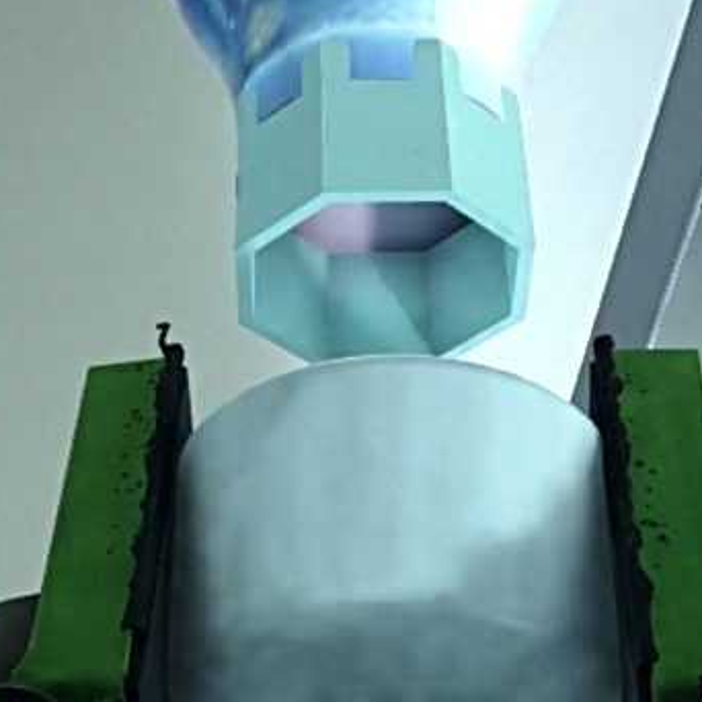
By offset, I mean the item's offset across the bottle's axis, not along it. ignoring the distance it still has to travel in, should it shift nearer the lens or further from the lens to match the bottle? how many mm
further from the lens, 8.8 mm
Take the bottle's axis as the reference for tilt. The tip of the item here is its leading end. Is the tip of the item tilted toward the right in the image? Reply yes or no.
yes
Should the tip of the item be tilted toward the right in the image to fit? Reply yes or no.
no
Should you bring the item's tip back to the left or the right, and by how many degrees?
The left, 2°
